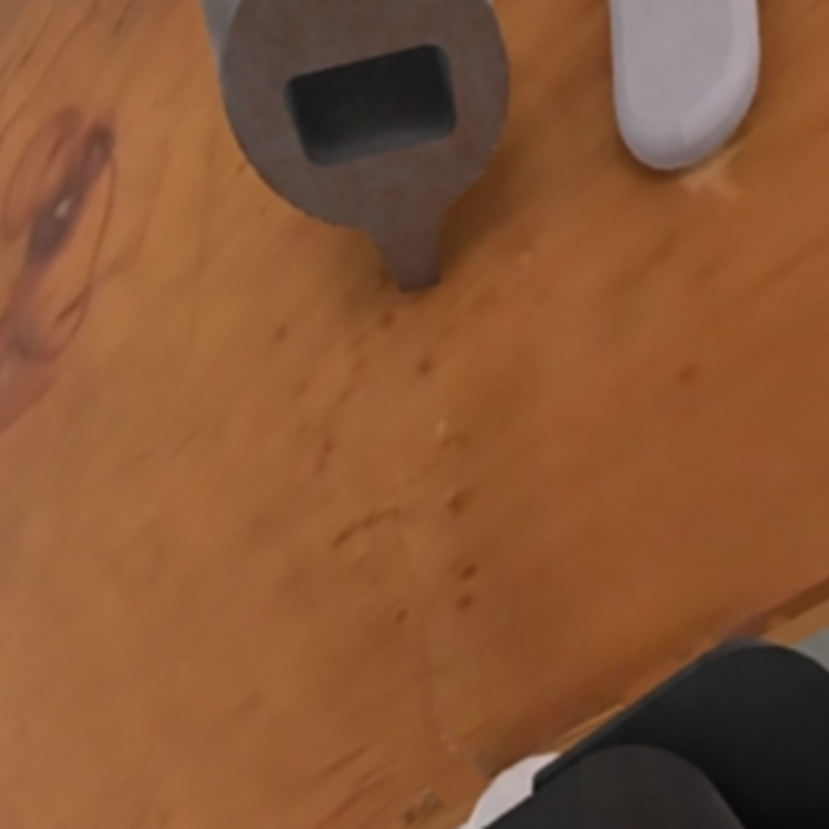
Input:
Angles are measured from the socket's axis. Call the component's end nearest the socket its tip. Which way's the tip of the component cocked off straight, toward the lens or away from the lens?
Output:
Away
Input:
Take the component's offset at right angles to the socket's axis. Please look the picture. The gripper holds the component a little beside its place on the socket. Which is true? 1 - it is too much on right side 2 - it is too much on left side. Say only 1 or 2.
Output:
2
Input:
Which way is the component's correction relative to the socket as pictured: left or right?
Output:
Right
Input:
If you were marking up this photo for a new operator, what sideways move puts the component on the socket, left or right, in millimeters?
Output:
Right, 7.7 mm
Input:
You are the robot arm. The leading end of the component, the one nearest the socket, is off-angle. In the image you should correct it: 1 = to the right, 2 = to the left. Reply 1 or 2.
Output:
1
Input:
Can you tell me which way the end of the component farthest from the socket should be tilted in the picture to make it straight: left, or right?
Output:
Left
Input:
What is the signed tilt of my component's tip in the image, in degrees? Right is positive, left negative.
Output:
-15°
